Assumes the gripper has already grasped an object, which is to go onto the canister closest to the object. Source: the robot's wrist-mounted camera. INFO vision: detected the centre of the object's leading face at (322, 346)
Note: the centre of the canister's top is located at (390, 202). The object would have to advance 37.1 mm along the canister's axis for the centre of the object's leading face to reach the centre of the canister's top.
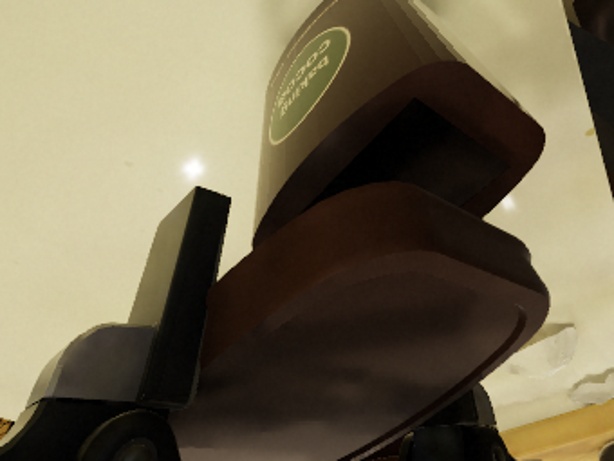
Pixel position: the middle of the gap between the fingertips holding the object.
(324, 225)

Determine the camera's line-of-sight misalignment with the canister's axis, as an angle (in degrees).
48

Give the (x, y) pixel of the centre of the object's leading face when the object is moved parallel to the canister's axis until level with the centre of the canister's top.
(313, 224)

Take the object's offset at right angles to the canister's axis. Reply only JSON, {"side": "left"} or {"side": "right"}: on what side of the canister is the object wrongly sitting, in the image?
{"side": "left"}

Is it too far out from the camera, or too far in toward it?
Too far out from the camera, 3 mm.

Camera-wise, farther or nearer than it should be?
Farther

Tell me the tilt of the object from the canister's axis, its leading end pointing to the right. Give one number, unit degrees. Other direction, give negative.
-6
